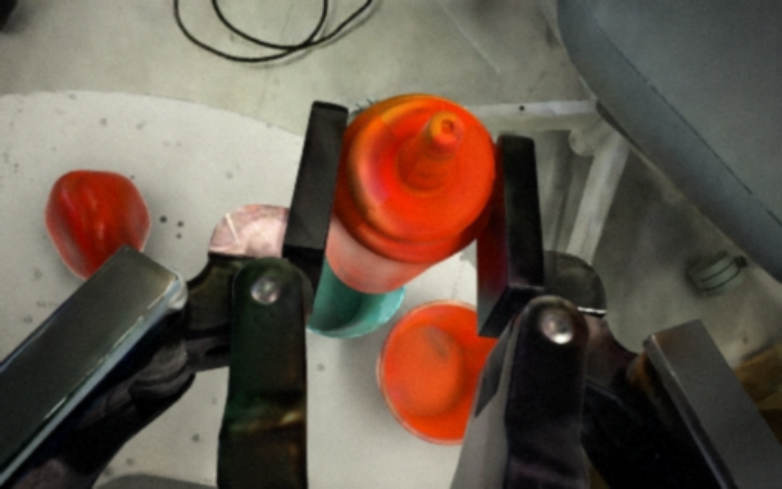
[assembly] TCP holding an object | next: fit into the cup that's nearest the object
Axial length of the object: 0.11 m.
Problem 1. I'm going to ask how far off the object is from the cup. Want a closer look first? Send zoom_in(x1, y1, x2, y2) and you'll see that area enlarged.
zoom_in(190, 10, 600, 420)
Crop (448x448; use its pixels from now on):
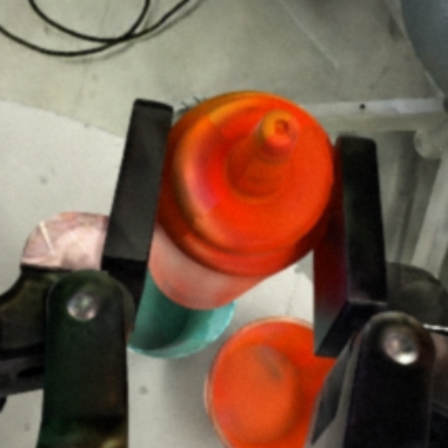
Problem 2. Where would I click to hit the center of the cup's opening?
(167, 286)
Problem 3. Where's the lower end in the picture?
(203, 253)
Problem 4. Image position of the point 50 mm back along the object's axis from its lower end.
(226, 236)
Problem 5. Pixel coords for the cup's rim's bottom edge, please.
(166, 356)
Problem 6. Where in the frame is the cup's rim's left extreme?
(96, 284)
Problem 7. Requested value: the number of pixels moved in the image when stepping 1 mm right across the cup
3.0
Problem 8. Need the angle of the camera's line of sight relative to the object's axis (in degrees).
7.7°
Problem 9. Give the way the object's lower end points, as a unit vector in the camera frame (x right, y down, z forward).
[-0.13, 0.08, 0.99]
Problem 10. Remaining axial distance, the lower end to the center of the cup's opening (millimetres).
Hard to tell when looking along the axis: about 15 to 39 mm. A look from the side would help.
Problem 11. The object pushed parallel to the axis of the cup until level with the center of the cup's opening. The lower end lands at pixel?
(190, 267)
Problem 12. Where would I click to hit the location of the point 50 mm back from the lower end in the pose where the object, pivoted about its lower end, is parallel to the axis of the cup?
(243, 211)
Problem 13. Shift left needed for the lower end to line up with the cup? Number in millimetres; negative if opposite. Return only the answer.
7.8
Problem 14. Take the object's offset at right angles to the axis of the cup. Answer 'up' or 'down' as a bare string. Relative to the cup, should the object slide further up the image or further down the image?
down
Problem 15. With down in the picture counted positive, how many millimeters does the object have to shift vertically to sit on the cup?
6.8 mm
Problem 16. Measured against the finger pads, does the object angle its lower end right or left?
left
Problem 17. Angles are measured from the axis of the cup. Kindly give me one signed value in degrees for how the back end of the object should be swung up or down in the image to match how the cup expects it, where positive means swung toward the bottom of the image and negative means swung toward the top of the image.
-7.0°
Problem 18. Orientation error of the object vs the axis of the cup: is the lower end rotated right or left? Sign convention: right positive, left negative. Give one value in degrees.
4.5
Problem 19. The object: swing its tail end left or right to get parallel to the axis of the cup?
right
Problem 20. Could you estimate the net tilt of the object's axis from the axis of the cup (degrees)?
8.4°
